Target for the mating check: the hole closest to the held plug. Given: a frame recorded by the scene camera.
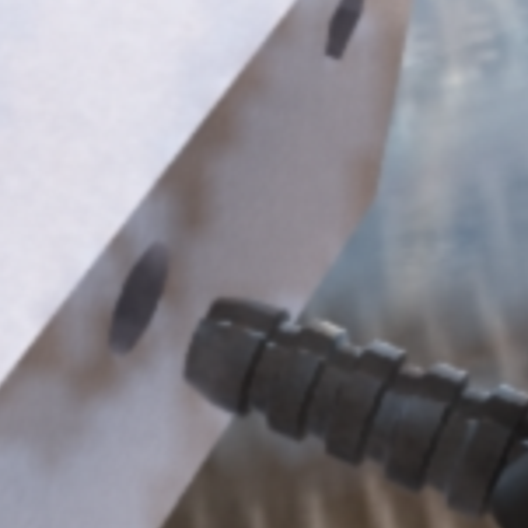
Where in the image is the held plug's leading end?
(201, 339)

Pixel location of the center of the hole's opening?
(139, 299)

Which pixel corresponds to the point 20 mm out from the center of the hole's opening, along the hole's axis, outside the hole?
(374, 394)

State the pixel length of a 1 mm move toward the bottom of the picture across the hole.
12.5

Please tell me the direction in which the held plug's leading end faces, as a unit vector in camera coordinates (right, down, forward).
[-0.84, -0.38, 0.39]

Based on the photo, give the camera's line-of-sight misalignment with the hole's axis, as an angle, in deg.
72

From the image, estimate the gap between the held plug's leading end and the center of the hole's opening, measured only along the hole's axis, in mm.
7

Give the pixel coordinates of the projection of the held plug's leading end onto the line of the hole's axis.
(220, 332)

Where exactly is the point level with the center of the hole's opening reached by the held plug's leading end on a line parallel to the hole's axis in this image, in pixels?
(118, 305)

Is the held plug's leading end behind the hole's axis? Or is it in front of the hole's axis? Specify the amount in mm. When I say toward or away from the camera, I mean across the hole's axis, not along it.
4 mm in front

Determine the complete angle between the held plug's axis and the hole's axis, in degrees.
1
